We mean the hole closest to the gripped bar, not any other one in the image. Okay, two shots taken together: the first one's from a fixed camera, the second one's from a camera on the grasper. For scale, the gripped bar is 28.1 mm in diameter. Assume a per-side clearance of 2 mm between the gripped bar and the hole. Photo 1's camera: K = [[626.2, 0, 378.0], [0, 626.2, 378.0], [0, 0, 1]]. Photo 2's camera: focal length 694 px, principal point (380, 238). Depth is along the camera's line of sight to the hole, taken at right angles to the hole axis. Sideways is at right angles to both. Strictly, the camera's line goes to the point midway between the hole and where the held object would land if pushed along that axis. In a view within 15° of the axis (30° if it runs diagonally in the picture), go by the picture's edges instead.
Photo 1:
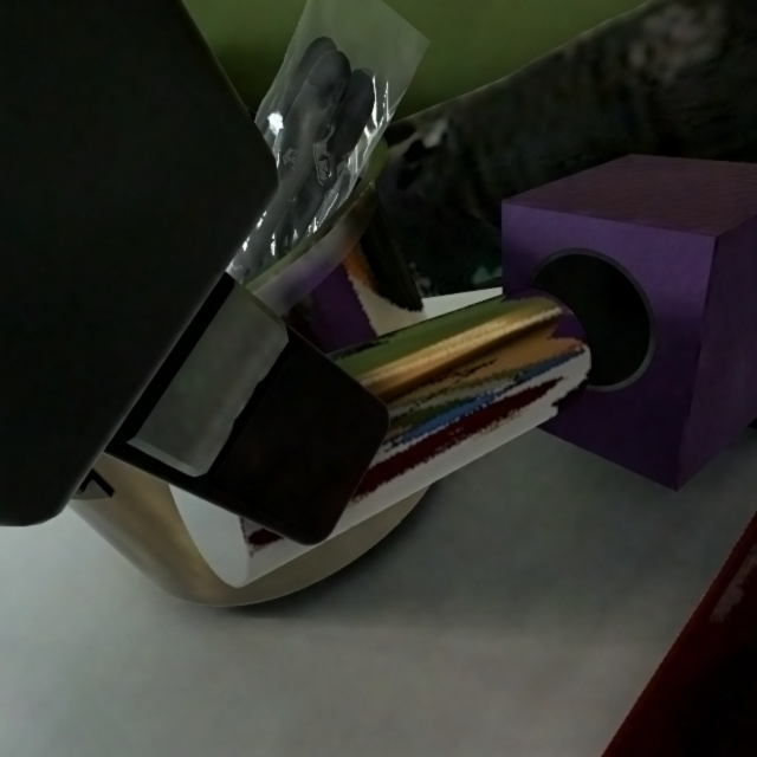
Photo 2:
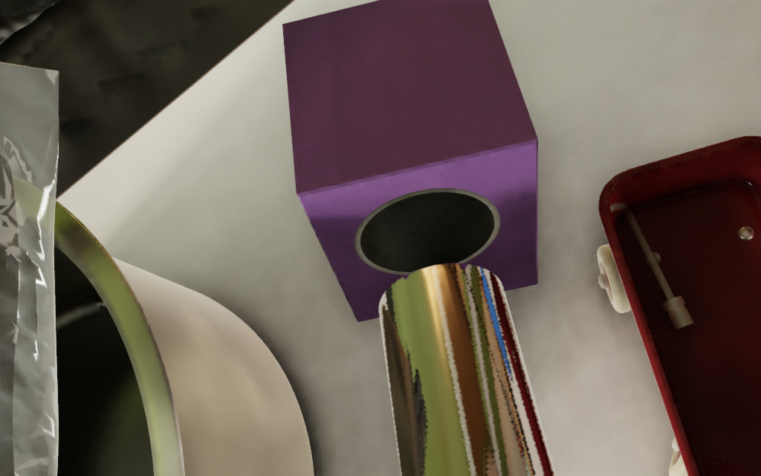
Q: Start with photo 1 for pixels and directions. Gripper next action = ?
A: Tilt the gripped bar's back end 4° toward the bottom of the picture and 3° away from the viewer, pivoting on its leading end. Then slide it straight in.
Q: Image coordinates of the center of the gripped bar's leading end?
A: (534, 351)
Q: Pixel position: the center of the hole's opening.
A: (584, 322)
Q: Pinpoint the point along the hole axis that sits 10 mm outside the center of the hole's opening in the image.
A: (557, 337)
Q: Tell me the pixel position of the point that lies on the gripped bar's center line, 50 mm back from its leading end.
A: (351, 431)
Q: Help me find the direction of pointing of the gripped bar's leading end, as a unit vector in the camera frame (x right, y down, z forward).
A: [0.77, -0.30, 0.56]
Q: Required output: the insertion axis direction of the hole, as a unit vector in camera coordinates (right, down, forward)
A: [0.76, -0.38, 0.52]
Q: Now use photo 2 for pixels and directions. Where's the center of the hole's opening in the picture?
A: (427, 235)
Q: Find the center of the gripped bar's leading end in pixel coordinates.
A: (441, 301)
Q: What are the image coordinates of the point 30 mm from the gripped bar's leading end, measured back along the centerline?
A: (467, 427)
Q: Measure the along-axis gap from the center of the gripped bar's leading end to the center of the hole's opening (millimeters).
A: 17.9 mm
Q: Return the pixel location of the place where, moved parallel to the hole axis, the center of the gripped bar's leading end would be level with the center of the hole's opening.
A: (427, 236)
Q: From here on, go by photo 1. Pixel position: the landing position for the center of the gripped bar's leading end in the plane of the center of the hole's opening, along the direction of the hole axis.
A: (583, 323)
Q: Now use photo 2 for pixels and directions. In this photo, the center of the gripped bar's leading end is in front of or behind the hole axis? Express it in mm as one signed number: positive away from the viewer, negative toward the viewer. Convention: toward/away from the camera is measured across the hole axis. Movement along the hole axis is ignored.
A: 0.4
